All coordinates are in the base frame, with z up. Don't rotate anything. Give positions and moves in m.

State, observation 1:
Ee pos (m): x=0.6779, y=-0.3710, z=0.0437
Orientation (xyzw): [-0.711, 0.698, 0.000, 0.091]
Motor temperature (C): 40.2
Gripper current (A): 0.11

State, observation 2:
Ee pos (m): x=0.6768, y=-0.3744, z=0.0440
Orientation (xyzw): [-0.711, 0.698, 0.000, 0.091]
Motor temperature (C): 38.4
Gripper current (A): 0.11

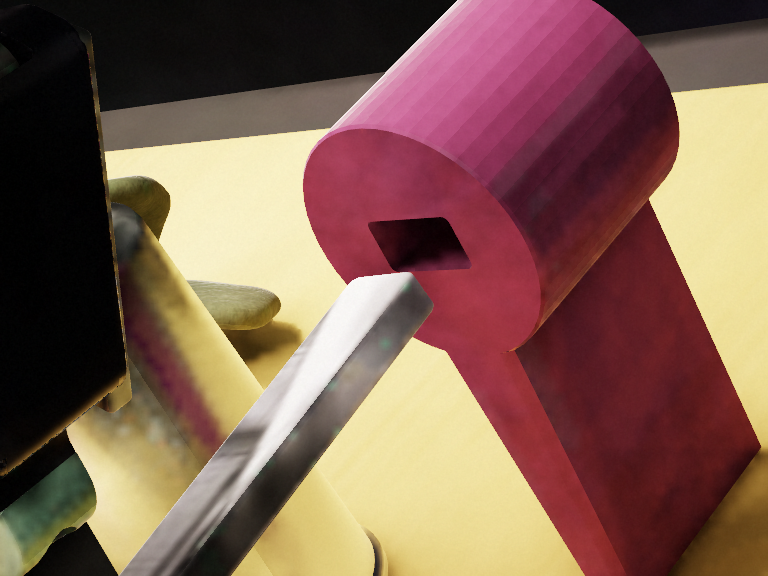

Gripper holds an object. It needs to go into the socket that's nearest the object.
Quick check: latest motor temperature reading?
38.4 C

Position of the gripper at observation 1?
x=0.6779, y=-0.3710, z=0.0437
